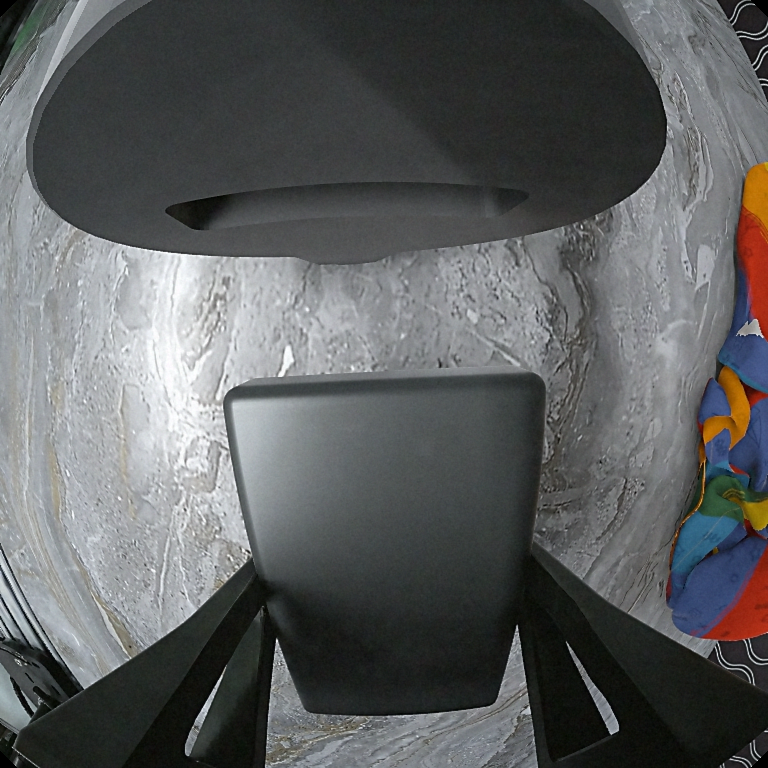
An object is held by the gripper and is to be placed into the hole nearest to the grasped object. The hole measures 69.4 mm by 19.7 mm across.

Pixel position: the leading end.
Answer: (382, 374)

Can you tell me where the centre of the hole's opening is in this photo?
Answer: (347, 201)

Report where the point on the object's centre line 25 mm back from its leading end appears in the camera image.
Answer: (388, 482)

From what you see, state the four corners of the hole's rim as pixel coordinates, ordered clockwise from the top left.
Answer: (157, 208), (537, 192), (497, 218), (197, 232)

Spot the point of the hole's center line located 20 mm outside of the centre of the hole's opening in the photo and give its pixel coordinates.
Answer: (352, 302)

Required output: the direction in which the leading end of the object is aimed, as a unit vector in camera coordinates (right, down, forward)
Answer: [-0.05, -0.98, -0.17]

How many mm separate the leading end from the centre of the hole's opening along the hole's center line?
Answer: 35.1 mm

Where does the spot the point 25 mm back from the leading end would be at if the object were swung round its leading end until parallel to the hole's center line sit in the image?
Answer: (388, 482)

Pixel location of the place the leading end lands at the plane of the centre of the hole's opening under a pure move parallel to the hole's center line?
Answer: (375, 212)

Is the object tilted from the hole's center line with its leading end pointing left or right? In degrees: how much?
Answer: left, 0.3°

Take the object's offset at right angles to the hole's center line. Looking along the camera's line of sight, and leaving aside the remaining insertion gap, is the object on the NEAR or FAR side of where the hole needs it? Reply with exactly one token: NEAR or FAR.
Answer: FAR

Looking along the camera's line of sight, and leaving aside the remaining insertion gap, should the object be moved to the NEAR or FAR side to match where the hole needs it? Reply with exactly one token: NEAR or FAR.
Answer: NEAR

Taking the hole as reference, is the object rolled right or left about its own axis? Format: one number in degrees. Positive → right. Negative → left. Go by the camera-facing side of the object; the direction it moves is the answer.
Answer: -6.0

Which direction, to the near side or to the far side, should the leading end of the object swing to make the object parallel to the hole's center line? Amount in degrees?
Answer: far side, 0.7°

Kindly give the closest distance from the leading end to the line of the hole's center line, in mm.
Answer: 9.6 mm
